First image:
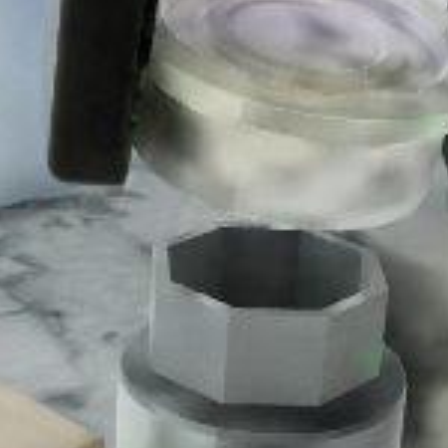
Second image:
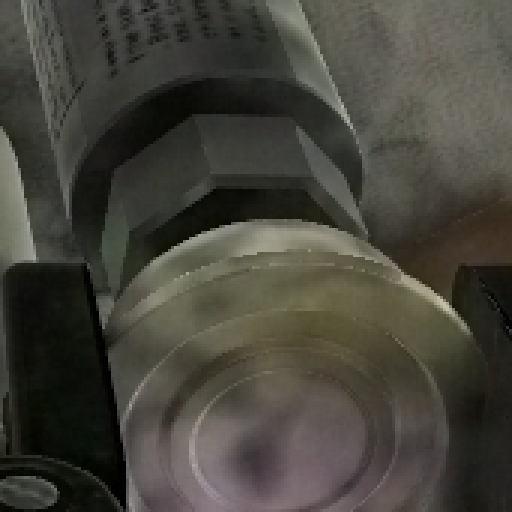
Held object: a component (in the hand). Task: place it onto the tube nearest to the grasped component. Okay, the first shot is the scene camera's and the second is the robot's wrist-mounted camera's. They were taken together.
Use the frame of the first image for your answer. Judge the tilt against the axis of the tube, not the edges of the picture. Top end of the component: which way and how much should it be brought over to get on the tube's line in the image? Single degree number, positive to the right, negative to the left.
-7°

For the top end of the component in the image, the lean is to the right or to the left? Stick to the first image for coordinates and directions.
right

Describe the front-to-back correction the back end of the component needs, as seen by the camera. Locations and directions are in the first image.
Leaning away from the camera
